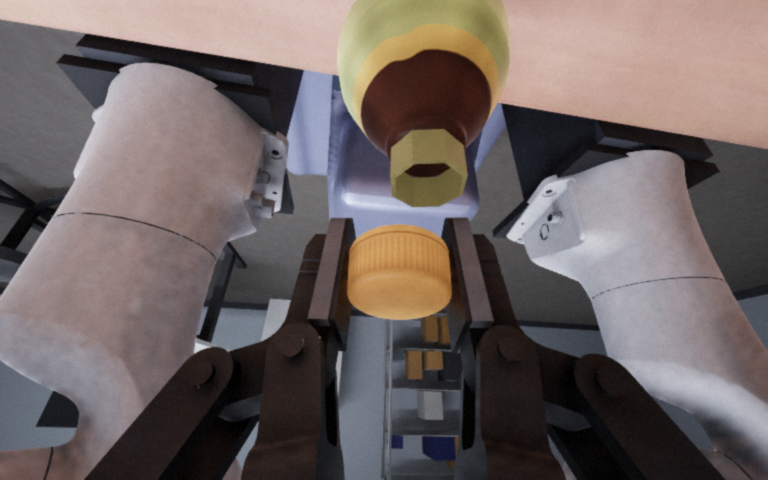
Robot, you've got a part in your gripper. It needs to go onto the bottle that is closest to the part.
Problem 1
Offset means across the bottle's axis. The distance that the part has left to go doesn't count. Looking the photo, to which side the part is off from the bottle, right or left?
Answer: Left

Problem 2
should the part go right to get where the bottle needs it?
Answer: yes

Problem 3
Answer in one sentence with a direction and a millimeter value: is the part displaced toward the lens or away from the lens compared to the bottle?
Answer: It is displaced 6.8 mm away from the lens.

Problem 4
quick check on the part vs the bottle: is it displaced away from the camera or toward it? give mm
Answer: away from the camera, 6.8 mm

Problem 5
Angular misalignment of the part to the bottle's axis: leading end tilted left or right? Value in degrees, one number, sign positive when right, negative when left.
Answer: -1

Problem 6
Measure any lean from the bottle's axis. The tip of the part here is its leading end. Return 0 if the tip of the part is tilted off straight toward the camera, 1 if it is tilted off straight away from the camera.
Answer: 1

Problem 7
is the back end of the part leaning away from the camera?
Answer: no
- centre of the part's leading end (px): [398, 254]
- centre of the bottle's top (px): [427, 186]
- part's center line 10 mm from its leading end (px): [398, 281]
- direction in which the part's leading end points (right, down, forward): [0.03, -0.79, 0.62]
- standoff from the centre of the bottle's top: 21.9 mm
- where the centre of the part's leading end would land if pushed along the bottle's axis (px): [399, 199]
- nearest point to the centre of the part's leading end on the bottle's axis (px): [430, 244]
